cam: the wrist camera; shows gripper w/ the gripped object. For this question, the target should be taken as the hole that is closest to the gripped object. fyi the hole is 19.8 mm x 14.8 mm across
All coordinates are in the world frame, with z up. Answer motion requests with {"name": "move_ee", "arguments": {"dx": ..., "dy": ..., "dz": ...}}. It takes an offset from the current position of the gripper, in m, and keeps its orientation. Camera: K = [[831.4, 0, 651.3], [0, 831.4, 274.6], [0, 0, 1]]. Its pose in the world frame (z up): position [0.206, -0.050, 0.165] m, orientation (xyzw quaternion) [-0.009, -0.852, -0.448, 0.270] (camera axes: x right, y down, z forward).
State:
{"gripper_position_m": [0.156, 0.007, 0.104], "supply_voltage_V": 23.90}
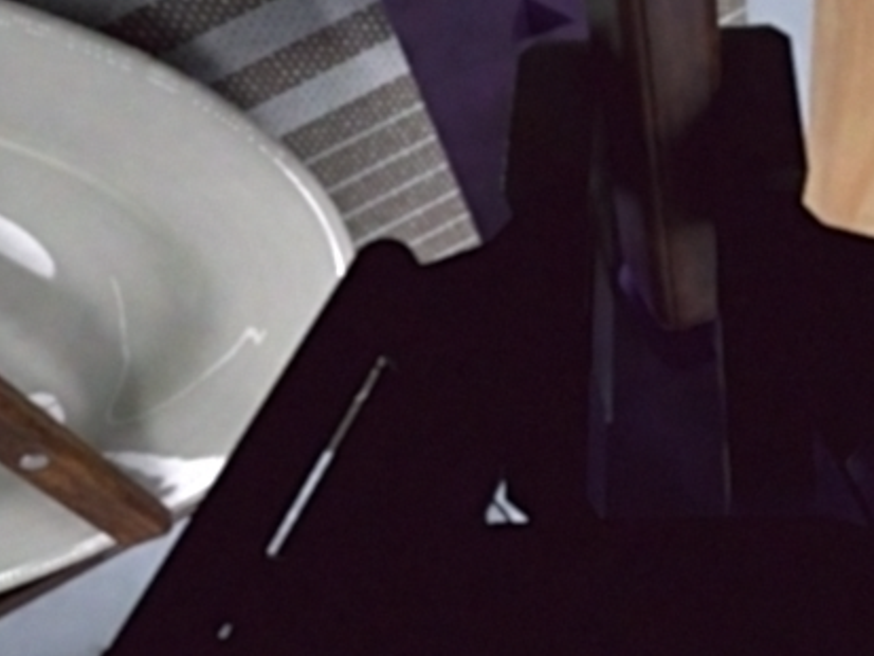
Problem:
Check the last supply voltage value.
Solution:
23.90 V
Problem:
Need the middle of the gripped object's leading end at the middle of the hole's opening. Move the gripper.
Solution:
{"name": "move_ee", "arguments": {"dx": -0.002, "dy": 0.002, "dz": 0.000}}
